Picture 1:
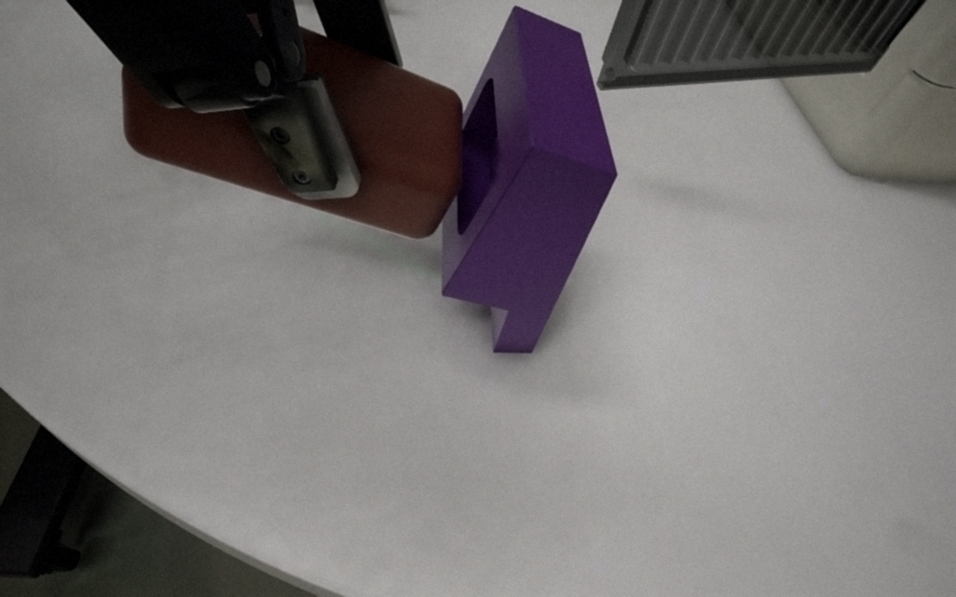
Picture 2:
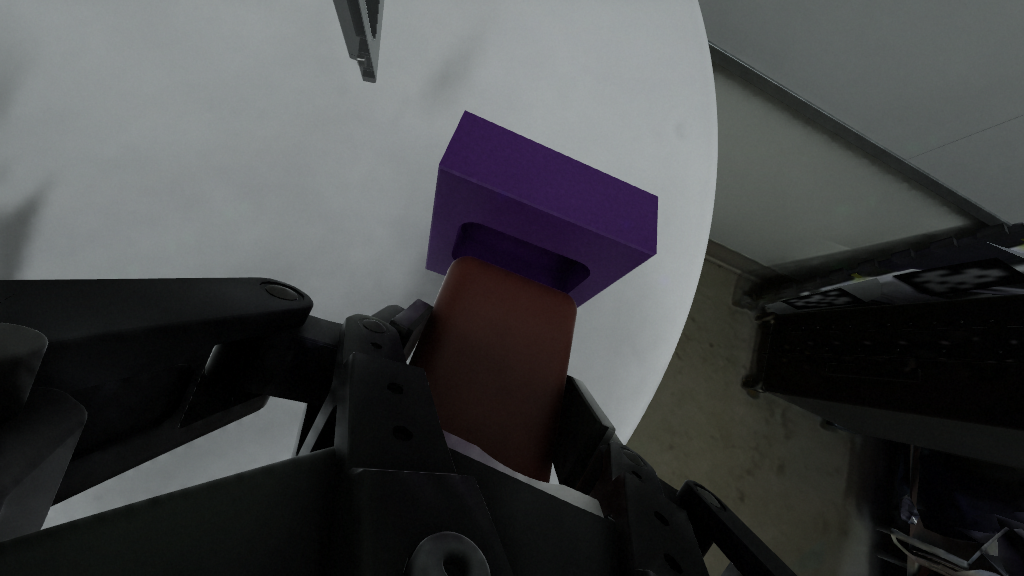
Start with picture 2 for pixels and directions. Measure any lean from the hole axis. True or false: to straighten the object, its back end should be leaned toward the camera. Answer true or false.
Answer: false
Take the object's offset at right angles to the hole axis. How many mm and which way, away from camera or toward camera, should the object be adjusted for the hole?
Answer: 8.4 mm toward the camera.
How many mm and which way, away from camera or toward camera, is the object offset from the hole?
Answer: 8.4 mm away from the camera.
